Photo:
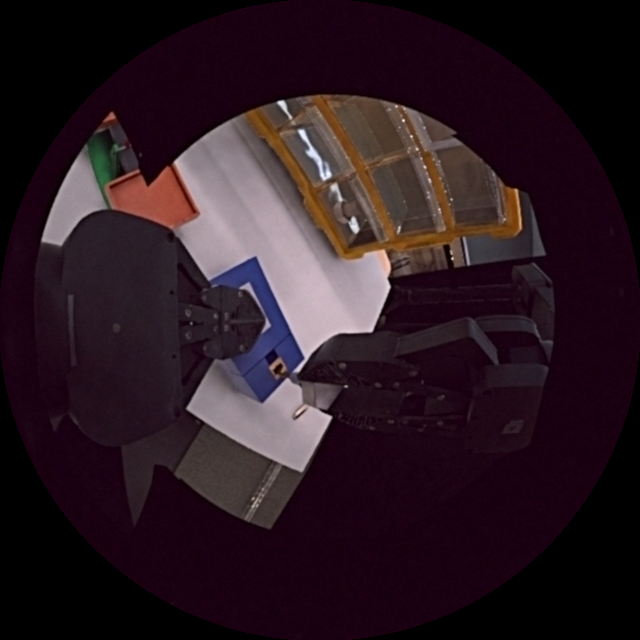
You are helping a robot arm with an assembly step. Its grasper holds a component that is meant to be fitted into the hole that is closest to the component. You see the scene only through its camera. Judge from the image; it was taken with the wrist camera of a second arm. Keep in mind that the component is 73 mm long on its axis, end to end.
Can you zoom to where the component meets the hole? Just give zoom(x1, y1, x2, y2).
zoom(250, 320, 350, 420)
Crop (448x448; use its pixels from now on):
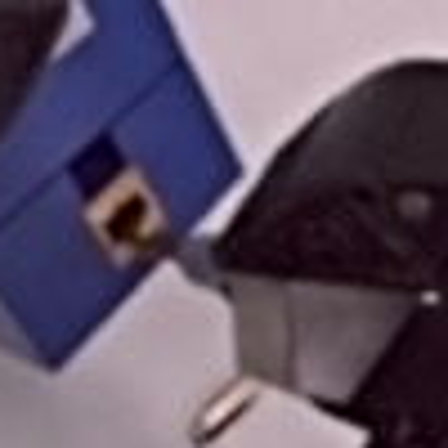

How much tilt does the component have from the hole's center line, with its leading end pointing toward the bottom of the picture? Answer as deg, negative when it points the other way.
-4

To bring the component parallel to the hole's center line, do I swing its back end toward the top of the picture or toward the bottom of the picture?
Up

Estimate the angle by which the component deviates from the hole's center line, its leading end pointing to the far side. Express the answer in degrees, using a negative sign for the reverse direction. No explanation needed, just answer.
2

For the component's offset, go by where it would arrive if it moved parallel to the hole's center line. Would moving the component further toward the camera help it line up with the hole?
No

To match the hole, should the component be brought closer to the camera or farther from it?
Farther
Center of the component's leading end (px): (123,230)
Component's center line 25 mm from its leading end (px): (191,254)
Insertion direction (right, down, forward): [-0.76, 0.02, 0.65]
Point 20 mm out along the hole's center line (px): (183,230)
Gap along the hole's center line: 0.003 m
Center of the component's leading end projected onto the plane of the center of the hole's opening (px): (116,228)
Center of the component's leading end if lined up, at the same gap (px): (134,219)
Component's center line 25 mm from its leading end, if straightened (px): (195,247)
